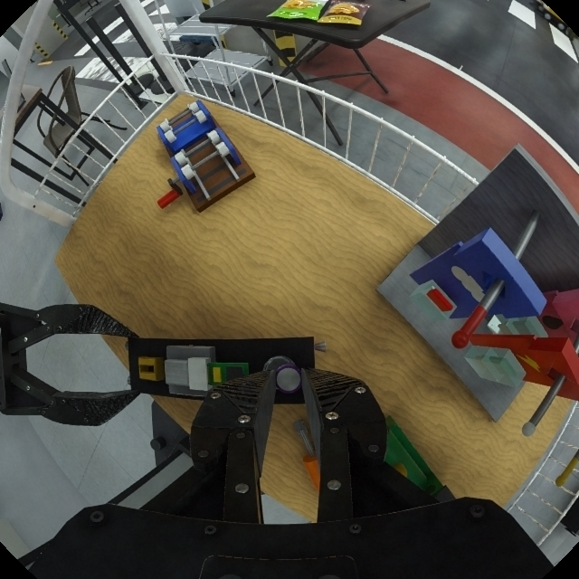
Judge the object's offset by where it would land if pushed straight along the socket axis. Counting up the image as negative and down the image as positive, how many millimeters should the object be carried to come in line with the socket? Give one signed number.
-1.9 mm

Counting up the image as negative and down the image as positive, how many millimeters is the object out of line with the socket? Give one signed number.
+1.9 mm

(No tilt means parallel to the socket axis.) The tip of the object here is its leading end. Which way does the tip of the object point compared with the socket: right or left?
Left

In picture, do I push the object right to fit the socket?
No

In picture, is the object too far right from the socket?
Yes

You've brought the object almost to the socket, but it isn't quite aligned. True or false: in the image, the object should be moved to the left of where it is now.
True
